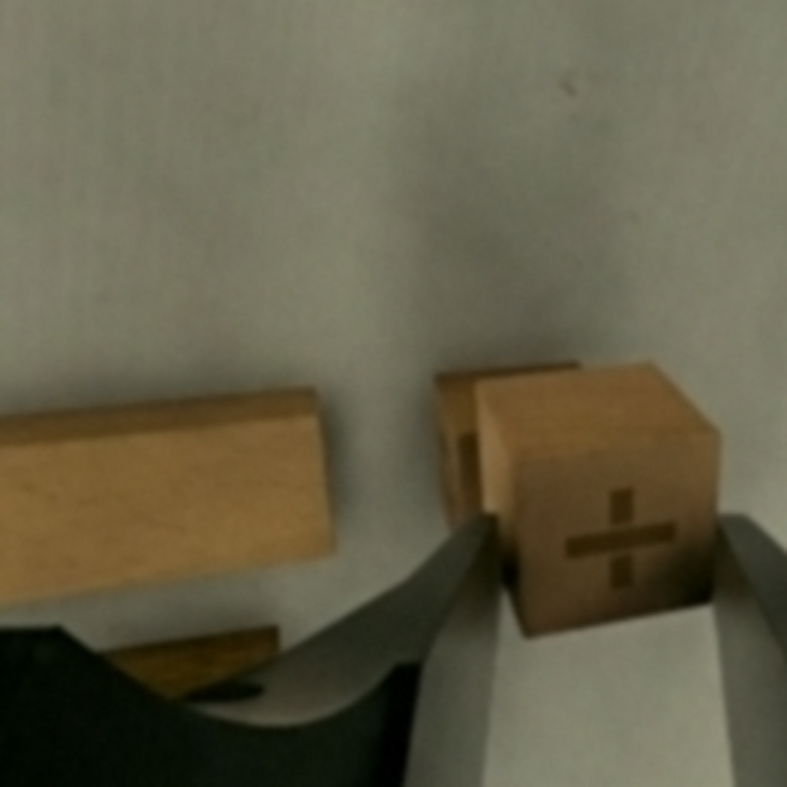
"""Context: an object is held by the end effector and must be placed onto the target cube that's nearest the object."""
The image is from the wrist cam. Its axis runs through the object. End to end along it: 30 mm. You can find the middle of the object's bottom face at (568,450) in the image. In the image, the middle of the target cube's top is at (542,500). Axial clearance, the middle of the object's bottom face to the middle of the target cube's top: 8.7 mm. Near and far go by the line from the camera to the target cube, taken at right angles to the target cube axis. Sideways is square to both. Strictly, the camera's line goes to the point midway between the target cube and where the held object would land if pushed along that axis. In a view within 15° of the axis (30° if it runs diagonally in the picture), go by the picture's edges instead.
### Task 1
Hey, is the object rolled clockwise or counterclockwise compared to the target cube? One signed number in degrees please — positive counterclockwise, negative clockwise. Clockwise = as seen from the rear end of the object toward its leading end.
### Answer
2
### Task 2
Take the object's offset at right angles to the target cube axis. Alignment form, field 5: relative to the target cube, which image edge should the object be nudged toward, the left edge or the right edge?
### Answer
Left edge
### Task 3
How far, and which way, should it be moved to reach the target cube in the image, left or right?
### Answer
8.1 mm left
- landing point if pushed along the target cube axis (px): (555,429)
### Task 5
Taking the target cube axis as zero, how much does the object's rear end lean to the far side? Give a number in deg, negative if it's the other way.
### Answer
-1
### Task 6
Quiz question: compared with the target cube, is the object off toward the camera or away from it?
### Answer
Toward it
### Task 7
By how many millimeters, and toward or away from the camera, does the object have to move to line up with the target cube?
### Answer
11.5 mm away from the camera.
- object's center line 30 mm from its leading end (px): (621,539)
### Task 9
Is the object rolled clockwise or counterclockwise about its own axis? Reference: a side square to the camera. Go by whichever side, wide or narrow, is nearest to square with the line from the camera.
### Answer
clockwise
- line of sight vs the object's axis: 29°
